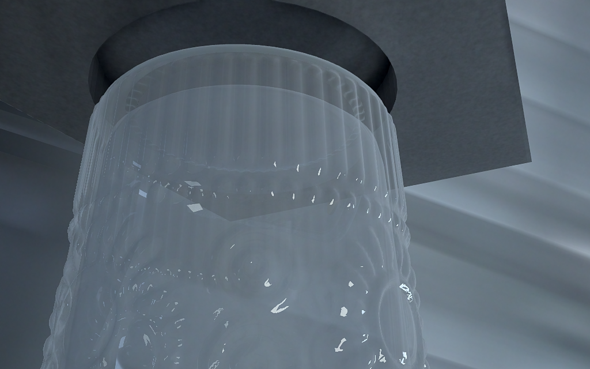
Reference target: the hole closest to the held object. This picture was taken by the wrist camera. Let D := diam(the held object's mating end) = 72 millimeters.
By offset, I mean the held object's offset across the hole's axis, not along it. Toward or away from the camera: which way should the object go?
Toward the camera
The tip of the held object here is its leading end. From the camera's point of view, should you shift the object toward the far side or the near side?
The near side
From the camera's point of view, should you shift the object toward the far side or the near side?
The near side
